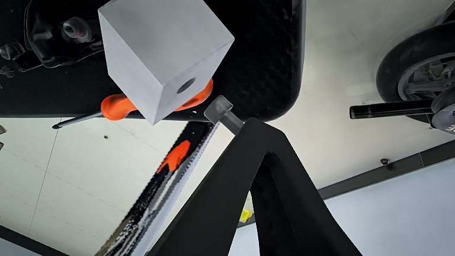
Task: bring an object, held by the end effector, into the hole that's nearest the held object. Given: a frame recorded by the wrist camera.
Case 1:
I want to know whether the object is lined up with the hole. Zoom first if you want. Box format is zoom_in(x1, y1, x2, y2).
zoom_in(140, 30, 280, 170)
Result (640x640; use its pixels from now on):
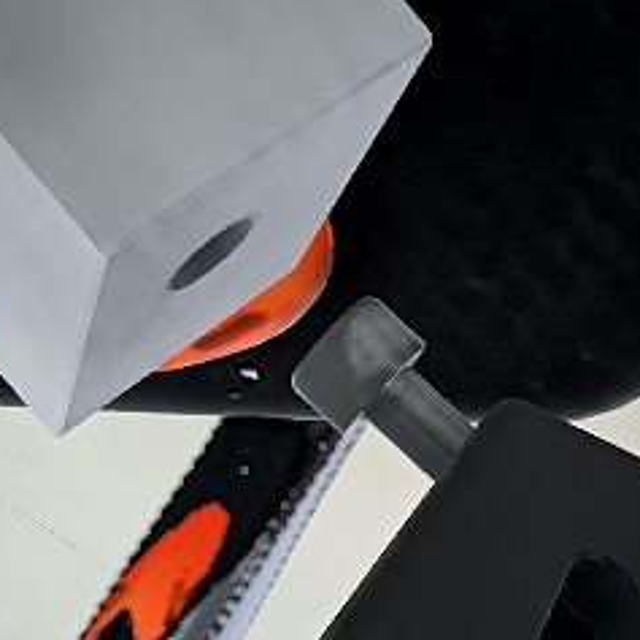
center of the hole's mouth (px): [211, 254]
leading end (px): [329, 338]
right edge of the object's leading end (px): [370, 293]
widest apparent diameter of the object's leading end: 121 px
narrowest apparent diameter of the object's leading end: 14 px
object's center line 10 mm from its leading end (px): [422, 424]
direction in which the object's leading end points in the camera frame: [-0.73, -0.68, 0.01]
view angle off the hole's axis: 78°
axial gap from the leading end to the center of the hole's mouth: 14.5 mm
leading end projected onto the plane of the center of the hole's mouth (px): [210, 197]

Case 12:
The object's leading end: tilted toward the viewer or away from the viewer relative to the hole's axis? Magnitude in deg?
away, 1°

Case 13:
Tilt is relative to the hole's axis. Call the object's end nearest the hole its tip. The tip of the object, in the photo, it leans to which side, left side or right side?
left

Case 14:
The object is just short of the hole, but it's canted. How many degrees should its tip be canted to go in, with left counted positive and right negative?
-7°

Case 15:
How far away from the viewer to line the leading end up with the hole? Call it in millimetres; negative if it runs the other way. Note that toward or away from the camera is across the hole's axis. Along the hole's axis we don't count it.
16.1

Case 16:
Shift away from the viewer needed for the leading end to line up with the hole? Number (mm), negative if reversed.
16.1
